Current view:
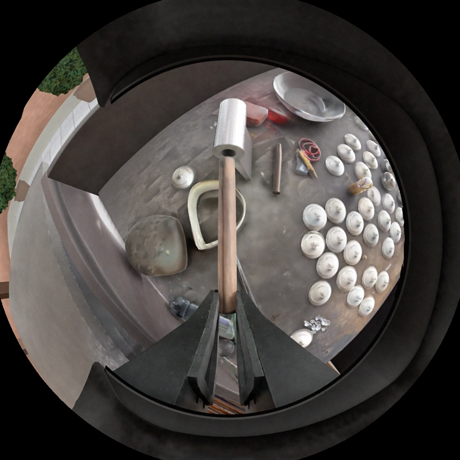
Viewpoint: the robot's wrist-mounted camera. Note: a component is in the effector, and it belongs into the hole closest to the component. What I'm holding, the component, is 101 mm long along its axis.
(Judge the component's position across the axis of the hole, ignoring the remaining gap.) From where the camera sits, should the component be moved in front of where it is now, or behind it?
behind

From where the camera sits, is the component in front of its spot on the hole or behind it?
in front

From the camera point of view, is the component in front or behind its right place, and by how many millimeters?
In front, 5.7 mm

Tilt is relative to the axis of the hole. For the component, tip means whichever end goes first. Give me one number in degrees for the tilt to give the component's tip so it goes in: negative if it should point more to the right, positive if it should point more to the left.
-4.2°

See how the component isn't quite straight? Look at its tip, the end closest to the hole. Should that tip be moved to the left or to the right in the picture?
Right

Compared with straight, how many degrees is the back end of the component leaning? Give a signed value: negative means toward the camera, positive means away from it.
-7.8°
